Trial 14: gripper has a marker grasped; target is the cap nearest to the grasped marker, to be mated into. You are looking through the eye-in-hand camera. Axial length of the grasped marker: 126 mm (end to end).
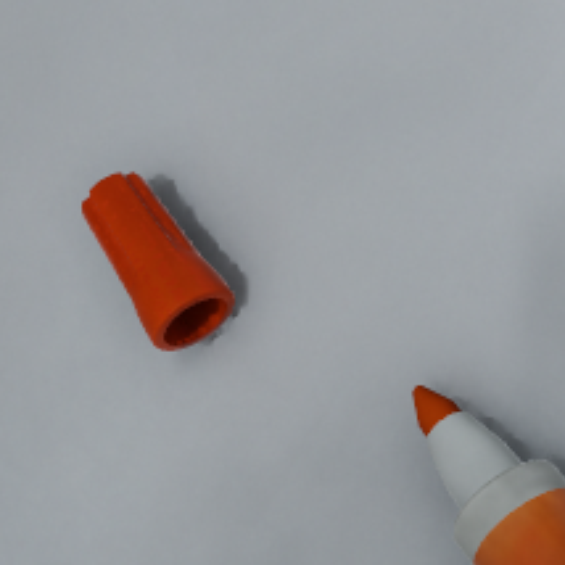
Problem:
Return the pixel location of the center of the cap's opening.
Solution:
[195, 322]
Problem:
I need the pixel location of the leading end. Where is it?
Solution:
[415, 386]
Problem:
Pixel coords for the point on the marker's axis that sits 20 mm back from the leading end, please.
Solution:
[495, 491]
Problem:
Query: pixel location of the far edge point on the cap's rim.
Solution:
[205, 333]
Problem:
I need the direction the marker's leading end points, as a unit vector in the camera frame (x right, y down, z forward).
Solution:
[-0.49, -0.65, 0.58]
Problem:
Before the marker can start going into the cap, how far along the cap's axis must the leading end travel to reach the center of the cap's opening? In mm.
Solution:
31.1 mm
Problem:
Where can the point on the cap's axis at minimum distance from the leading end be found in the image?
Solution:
[302, 483]
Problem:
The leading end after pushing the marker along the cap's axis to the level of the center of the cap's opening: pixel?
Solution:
[298, 227]
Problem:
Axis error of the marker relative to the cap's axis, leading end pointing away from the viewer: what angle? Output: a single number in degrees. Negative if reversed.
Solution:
12
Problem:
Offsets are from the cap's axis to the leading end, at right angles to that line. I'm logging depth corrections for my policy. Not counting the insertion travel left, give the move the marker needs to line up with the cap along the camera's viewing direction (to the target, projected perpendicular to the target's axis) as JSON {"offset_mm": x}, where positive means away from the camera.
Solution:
{"offset_mm": 6.7}
